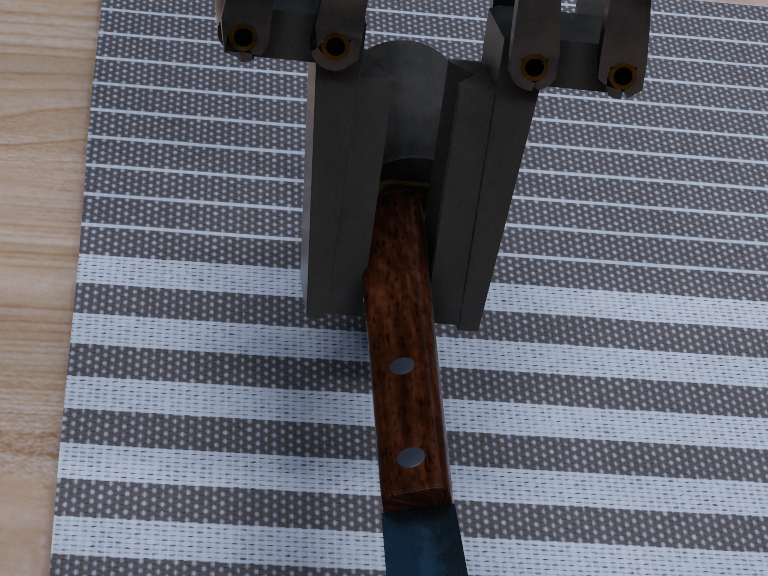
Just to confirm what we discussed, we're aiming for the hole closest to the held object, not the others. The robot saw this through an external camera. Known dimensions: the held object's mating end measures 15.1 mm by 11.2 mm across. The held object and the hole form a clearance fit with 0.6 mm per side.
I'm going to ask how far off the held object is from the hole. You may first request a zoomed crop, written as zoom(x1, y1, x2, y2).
zoom(250, 110, 520, 380)
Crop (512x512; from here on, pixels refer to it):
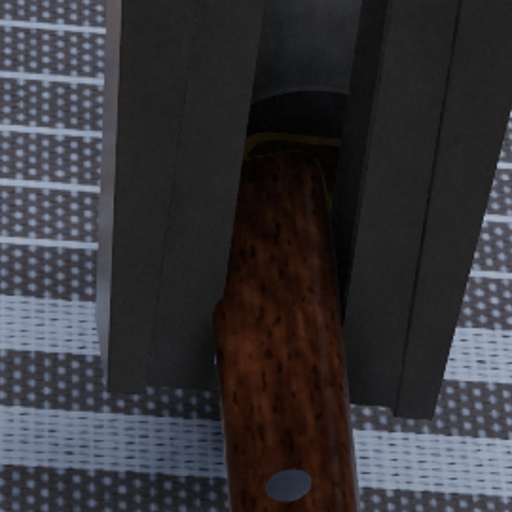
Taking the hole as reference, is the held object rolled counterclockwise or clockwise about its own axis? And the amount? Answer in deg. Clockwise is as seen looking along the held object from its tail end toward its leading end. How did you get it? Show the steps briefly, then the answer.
Across its leading end, its midline runs from (208, 187) to (318, 168)
Matched to the hole, that would run from (208, 172) to (318, 183)
So it's rolled about 19° counterclockwise
So: Counterclockwise, 19°
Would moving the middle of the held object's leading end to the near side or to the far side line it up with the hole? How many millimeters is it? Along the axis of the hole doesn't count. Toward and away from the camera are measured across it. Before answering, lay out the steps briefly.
Leading end at (263, 177), hole at (306, 184)
Gap along the axis ≈ 0.0 mm
Pushed straight in, it lands at (263, 177)
Its miss has a component of 10.7 px to the near side
Scale that way ≈ 6.46 px/mm
Offset = 10.7 / 6.46 = 1.7 mm
So: Far side, 1.7 mm
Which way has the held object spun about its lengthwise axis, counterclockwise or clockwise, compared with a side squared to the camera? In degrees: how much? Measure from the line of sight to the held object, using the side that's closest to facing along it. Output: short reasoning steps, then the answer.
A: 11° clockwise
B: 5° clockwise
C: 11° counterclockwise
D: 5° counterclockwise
Across its leading end, its midline runs from (208, 187) to (318, 168)
Square to the camera, that would run from (208, 183) to (319, 172)
So it's rolled about 5° counterclockwise
So: D
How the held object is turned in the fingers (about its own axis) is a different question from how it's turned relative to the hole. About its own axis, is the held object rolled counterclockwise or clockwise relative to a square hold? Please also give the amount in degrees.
Counterclockwise, 19°
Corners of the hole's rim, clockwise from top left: (250, 137), (381, 150), (362, 230), (233, 217)
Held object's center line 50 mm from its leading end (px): (289, 446)
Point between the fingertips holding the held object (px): (264, 345)
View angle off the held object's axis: 37°
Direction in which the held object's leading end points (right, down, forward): [-0.06, -0.64, 0.77]
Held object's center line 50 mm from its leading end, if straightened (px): (288, 447)
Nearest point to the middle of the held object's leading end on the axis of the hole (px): (306, 184)
